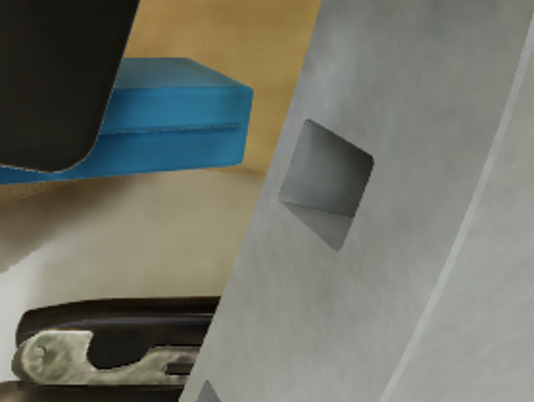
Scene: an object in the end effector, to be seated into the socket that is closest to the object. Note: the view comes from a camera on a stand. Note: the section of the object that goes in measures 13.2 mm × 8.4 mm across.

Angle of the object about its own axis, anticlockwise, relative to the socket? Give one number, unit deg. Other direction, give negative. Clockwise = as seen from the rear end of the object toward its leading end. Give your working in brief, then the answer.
Across its leading end, its midline runs from (211, 145) to (221, 70)
Matched to the socket, that would run from (211, 145) to (220, 70)
So it's rolled about 1° clockwise
Answer: -1
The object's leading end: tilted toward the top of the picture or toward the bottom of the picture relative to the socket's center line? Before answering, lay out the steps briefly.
Leading end at (216, 108)
10 mm back along its center line: (130, 111)
If it were straight, that would be at (127, 87)
The difference has a component of 23.1 px toward the bottom of the picture
At about 10.12 px/mm, that's 23.1 / 10.12 = 2.3 mm
Its rear end leans asin(2.3 / 10) = 13° that way, so its leading end points toward the top of the picture
Answer: up
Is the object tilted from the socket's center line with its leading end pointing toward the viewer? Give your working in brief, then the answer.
If it were straight, the object would be seen about 65° from end-on
It's seen about 57° from end-on
Its rear end leans 65 - 57 = 8° toward the viewer, so its leading end points away from the viewer
Answer: no
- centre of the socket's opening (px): (322, 181)
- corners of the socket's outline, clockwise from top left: (305, 116), (376, 158), (339, 254), (276, 199)
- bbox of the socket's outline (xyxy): [276, 116, 376, 254]
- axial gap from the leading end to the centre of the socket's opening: 15.0 mm
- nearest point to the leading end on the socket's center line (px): (207, 155)
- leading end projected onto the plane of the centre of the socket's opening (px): (330, 137)
